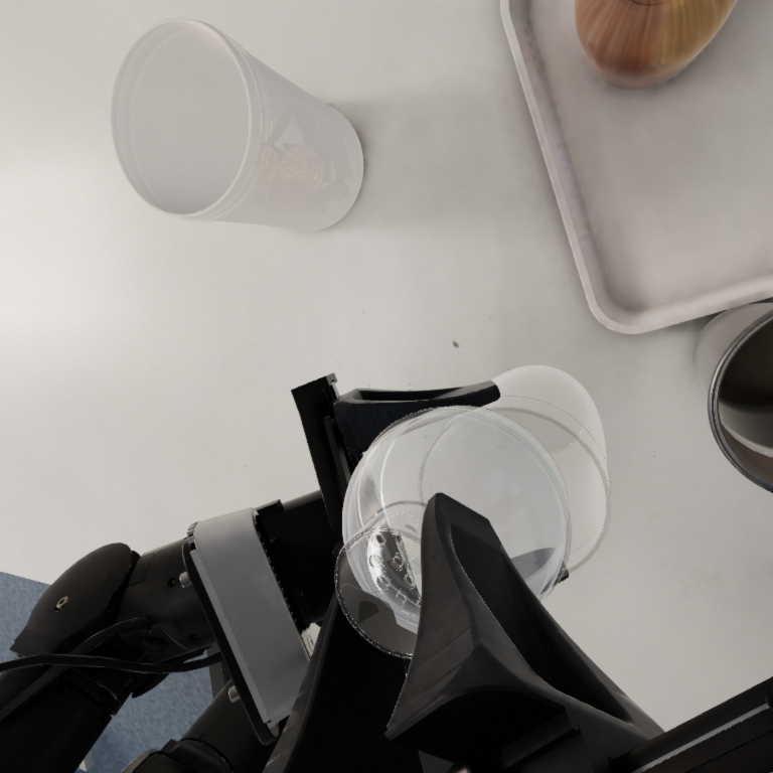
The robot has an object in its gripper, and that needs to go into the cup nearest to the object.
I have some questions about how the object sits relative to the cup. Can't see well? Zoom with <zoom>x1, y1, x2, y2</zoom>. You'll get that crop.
<zoom>280, 280, 640, 640</zoom>
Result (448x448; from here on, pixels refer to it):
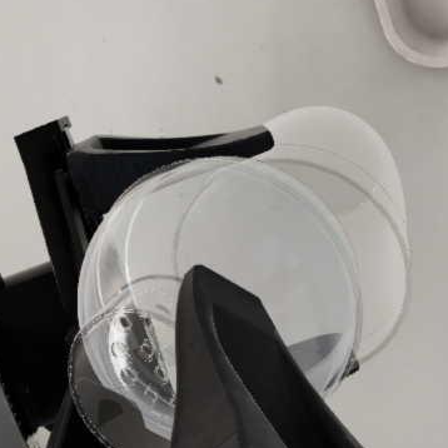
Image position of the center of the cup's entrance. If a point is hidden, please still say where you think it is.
(283, 271)
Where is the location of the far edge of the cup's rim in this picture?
(244, 358)
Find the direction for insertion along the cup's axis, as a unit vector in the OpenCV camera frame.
[0.37, -0.22, 0.90]
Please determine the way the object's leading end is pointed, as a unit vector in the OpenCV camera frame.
[0.42, -0.15, 0.90]
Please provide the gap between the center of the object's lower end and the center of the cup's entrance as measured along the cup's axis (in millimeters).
23 mm
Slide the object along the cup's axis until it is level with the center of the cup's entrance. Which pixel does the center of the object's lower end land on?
(246, 247)
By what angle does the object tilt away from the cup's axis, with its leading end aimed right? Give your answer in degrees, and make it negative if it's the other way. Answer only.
4
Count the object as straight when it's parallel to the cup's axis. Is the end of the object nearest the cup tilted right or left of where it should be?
right
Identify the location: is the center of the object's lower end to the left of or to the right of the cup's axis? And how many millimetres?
Left, 16 mm
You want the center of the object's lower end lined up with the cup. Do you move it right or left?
Right
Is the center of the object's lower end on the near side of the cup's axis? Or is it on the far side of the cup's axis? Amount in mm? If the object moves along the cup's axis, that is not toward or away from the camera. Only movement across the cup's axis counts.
Near side, 2 mm
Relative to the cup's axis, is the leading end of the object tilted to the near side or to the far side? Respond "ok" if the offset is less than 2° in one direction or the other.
Far side
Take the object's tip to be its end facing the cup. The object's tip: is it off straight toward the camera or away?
Away, by 3°.
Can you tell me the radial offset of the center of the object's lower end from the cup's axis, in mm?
16 mm
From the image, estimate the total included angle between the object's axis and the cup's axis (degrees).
5°
